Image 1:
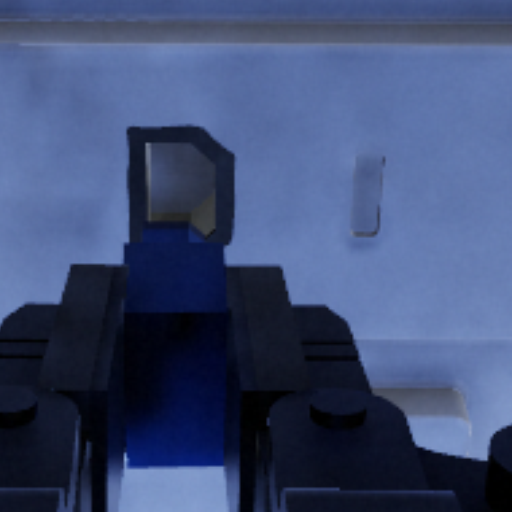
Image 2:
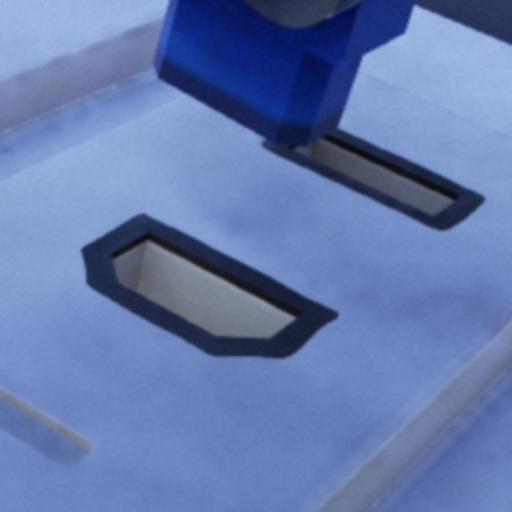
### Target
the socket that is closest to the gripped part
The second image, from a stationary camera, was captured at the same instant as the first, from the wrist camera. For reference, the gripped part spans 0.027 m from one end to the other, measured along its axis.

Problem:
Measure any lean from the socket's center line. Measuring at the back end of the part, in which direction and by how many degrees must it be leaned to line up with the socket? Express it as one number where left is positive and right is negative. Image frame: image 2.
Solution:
+4°
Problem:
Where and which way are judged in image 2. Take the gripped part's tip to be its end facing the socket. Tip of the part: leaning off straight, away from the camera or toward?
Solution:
Away
